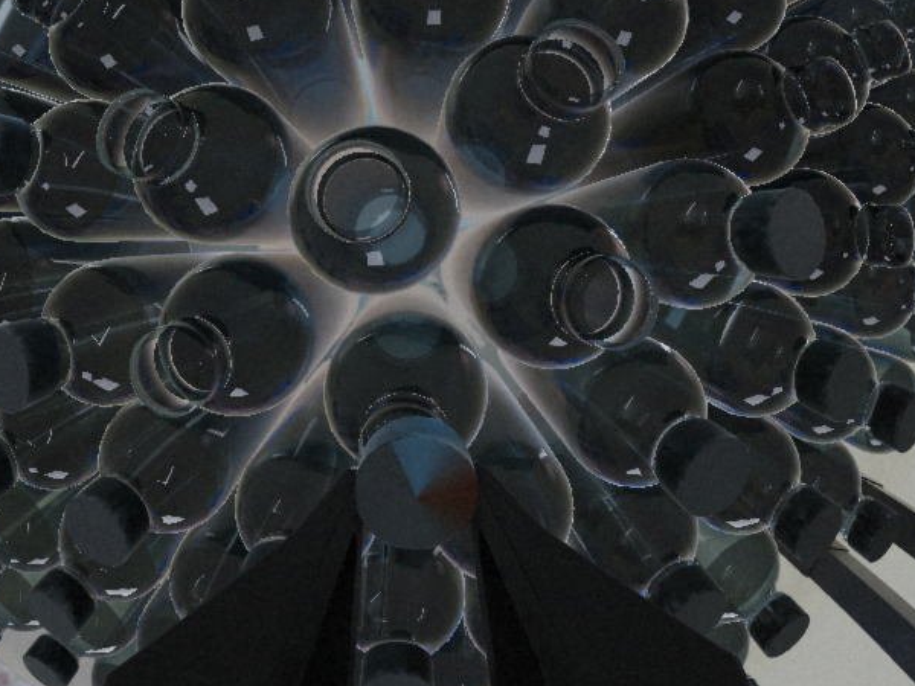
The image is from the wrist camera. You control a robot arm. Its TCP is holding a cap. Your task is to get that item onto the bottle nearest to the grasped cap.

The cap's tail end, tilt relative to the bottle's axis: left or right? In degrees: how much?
0°

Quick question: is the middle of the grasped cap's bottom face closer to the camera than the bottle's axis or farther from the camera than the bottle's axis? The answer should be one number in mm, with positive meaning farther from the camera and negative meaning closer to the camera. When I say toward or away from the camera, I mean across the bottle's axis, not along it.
0.4

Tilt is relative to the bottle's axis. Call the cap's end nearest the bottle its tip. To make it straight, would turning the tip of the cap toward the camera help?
Yes

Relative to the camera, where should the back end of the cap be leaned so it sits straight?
Away from the camera

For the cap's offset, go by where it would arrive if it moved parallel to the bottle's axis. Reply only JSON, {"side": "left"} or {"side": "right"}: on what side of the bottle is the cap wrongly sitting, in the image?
{"side": "right"}

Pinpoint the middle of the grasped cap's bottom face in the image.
[415, 469]

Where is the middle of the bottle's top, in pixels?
[404, 460]

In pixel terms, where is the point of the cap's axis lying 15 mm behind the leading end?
[416, 493]

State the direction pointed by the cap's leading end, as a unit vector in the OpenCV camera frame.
[-0.02, -0.14, 0.99]

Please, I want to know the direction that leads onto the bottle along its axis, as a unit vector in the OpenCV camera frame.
[-0.02, -0.23, 0.97]

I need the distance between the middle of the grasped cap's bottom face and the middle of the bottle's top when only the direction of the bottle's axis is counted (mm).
4.0 mm

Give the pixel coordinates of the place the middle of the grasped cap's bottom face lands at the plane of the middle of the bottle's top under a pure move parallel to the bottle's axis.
[415, 462]

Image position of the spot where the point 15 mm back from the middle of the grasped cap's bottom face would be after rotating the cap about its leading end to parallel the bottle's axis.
[416, 498]
